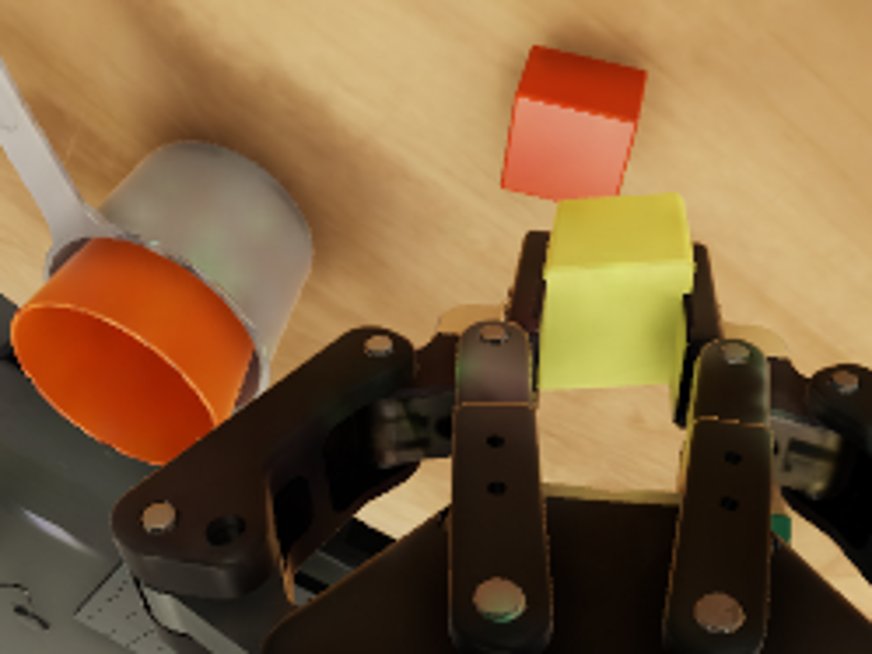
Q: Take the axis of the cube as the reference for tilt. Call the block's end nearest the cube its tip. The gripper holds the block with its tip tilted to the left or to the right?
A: The tip is tilted to the left.
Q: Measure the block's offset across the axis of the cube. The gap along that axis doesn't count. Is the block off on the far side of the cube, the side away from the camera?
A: No
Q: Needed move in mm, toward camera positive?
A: -4.8 mm
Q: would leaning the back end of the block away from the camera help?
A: yes
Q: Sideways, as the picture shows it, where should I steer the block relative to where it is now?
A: Further left
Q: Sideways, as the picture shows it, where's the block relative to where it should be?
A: Too far right
